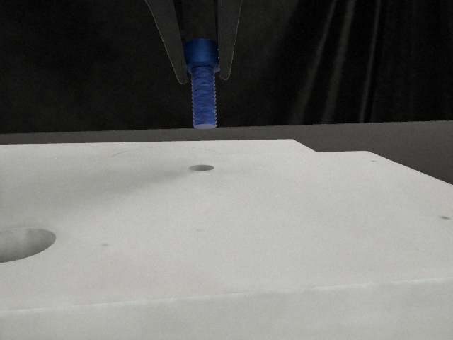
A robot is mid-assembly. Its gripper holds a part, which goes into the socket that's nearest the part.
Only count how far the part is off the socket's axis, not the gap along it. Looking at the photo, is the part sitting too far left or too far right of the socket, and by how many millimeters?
Too far right, 1 mm

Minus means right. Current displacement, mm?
-1 mm

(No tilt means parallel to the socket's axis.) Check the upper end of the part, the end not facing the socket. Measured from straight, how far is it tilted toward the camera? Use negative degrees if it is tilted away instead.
-21°

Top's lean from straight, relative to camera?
21° away from the camera.

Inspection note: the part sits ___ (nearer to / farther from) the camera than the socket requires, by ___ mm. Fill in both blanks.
Nearer to, 5 mm

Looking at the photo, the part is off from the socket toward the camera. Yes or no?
Yes

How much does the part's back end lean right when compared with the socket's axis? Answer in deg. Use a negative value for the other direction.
-2

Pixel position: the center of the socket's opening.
[201, 167]

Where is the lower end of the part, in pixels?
[205, 126]

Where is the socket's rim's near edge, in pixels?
[201, 170]

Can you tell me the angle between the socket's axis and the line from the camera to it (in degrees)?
76°

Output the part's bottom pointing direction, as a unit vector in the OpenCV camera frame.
[0.05, 0.99, -0.12]

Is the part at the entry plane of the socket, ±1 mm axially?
no

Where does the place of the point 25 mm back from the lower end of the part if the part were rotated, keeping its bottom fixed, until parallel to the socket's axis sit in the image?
[204, 48]

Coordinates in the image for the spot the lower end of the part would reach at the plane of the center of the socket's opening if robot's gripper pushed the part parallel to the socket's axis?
[205, 170]
